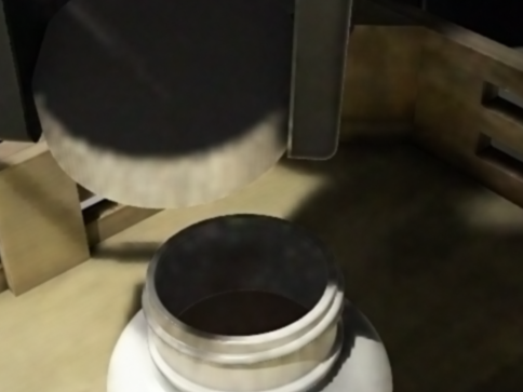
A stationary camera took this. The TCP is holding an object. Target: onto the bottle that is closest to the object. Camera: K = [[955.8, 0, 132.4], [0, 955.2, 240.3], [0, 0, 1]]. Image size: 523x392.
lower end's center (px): (169, 104)
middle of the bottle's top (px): (240, 272)
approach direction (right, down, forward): [0.12, 0.76, 0.64]
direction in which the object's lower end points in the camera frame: [0.11, 0.56, 0.82]
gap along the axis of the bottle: 0.0383 m
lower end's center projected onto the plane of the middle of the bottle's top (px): (189, 282)
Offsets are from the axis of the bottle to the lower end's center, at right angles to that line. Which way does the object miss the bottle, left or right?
left
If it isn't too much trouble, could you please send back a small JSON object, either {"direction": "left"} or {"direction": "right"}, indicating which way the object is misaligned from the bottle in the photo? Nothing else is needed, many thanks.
{"direction": "left"}
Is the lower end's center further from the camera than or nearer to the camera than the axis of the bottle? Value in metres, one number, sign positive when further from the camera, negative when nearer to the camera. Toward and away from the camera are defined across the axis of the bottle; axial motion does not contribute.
-0.0014
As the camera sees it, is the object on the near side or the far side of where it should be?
the near side
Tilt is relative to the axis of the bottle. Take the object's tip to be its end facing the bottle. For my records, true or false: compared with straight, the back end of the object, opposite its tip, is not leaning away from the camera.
True
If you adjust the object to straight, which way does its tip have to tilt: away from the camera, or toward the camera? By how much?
Toward the camera, 16 degrees
